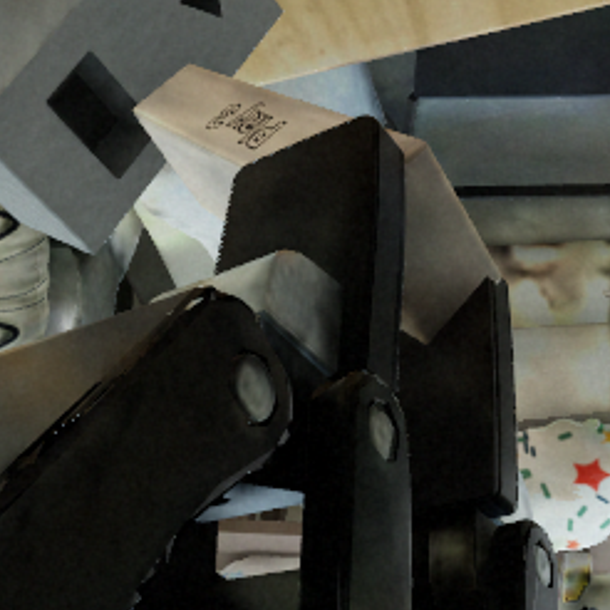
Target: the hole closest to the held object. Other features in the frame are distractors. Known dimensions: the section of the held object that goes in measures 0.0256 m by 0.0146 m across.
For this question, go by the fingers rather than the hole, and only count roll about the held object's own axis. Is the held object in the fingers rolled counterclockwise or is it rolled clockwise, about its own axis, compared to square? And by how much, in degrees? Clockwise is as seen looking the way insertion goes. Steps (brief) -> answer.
Across its leading end, its midline runs from (166, 160) to (224, 113)
Square in the fingers, that would run from (170, 164) to (220, 109)
So it's rolled about 8° clockwise
Answer: Clockwise, 8 degrees
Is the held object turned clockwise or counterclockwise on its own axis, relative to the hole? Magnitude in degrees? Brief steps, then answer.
Across its leading end, its midline runs from (166, 160) to (224, 113)
Matched to the hole, that would run from (169, 163) to (221, 109)
So it's rolled about 7° clockwise
Answer: Clockwise, 7 degrees
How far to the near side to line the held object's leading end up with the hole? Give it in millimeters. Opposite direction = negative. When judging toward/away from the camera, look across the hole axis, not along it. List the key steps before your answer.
Leading end at (195, 136), hole at (104, 116)
Gap along the axis ≈ 33.8 mm
Pushed straight in, it lands at (103, 116)
Its miss has a component of 0.6 px to the near side
Scale that way ≈ 3.82 px/mm
Offset = 0.6 / 3.82 = 0.2 mm
Answer: -0.2
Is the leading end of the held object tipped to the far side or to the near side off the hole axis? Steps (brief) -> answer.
If it were straight, the held object would be seen about 38° from end-on
It's seen about 26° from end-on
Its tail end leans 38 - 26 = 12° to the near side, so its leading end points to the far side
Answer: Far side
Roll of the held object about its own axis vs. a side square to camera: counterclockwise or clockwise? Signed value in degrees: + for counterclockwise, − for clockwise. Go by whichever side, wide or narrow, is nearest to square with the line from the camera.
-26
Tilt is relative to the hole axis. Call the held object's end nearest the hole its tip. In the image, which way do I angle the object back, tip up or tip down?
Tip down
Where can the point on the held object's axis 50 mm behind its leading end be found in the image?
(327, 200)
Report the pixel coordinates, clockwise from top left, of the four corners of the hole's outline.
(90, 49), (159, 129), (118, 181), (44, 102)
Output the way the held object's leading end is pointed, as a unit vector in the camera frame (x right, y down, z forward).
[-0.46, -0.13, 0.88]
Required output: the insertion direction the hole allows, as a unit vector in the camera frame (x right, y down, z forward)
[-0.66, -0.08, 0.75]
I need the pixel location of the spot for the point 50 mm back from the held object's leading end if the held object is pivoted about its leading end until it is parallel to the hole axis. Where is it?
(389, 177)
